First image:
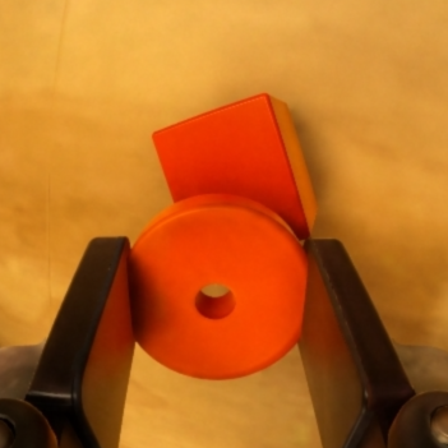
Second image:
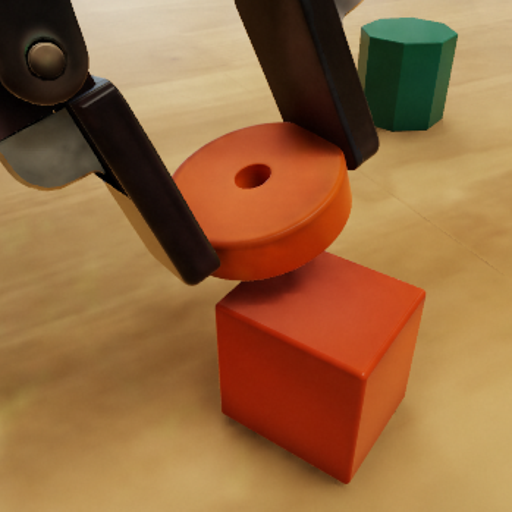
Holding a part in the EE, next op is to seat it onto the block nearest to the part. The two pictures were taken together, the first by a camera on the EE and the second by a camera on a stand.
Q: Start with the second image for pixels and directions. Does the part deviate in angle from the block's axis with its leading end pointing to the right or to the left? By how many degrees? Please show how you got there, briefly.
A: Leading end at (263, 214)
10 mm back along its center line: (250, 177)
If it were straight, that would be at (262, 171)
The difference has a component of 12.2 px to the left
At about 5.1 px/mm, that's 12.2 / 5.1 = 2.4 mm
Its back end leans asin(2.4 / 10) = 14° that way, so its leading end points to the right
Answer: right, 14°
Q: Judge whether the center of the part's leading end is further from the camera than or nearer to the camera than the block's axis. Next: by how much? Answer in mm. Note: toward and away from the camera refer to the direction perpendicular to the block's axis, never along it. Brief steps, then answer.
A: The second image: leading end at (263, 214), block at (322, 295)
The first image: leading end at (217, 281), block at (227, 183)
Let g be the gap along the axis, d the offset away from the second image's camera, and s the offset to the right in the second image
s ≈ -12.3 mm
In the second image it looks 15.8 mm out along the axis: 0.76 g + 0.65 d + 0.05 s = 15.8
In the first image it looks 11.7 mm out along the axis: 0.29 g + 0.91 d + 0.31 s = 11.7
Solving: g = 9.6 mm, d = 14.0 mm
Answer: further, 14.0 mm
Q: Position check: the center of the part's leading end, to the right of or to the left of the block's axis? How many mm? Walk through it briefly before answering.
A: Leading end at (263, 214), block at (322, 295)
Gap along the axis ≈ 9.5 mm
Pushed straight on, it lands at (263, 250)
Its miss has a component of 60.0 px to the left
Scale that way ≈ 4.86 px/mm
Offset = 60.0 / 4.86 = 12.3 mm
Answer: left, 12.3 mm
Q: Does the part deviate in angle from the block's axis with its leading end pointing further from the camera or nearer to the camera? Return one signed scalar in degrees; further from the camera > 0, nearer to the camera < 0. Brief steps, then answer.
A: Leading end at (263, 214)
10 mm back along its center line: (250, 177)
If it were straight, that would be at (262, 171)
The difference has a component of 4.3 px nearer to the camera
At about 2.51 px/mm, that's 4.3 / 2.51 = 1.7 mm
Its back end leans asin(1.7 / 10) = 10° that way, so its leading end points further from the camera
Answer: +10
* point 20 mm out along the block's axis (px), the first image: (197, 200)
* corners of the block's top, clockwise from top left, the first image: (147, 133), (267, 90), (312, 239), (194, 267)
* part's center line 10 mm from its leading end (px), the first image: (218, 303)
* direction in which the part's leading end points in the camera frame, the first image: [-0.04, -0.38, 0.92]
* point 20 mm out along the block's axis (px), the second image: (328, 209)
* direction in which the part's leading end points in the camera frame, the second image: [0.25, 0.68, 0.69]
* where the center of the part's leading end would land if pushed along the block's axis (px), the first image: (228, 265)
